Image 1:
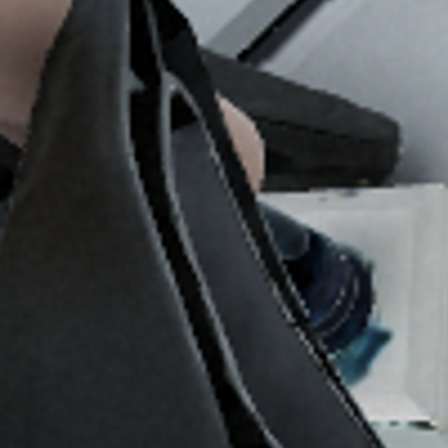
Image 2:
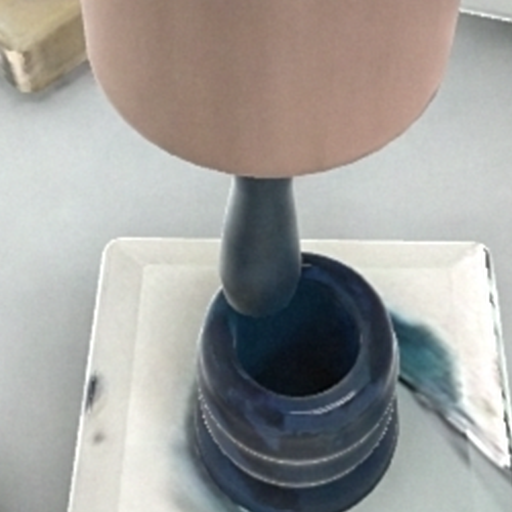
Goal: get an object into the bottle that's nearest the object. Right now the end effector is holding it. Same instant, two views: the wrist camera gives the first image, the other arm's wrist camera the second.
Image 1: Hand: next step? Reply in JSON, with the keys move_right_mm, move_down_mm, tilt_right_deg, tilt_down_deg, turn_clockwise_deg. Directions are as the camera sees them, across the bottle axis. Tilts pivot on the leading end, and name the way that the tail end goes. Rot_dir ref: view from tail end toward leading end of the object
{"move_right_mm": -2.1, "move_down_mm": 2.1, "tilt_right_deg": 2, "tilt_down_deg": -2, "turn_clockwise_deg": 0}
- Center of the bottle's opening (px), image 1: (281, 267)
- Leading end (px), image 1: (295, 244)
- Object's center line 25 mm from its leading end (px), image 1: (196, 173)
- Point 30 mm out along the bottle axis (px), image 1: (169, 173)
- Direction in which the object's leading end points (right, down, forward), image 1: [0.45, 0.38, 0.81]
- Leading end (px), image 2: (258, 291)
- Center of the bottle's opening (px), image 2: (297, 329)
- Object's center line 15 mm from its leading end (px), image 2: (263, 152)
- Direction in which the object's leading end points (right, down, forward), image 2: [-0.03, 0.66, 0.75]
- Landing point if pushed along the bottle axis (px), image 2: (258, 299)
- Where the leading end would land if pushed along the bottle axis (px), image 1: (298, 247)

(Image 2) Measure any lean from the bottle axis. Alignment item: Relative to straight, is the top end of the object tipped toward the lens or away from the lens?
The top end is tipped 2° toward the lens.

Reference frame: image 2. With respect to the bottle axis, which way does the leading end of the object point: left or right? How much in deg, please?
Left, 2°
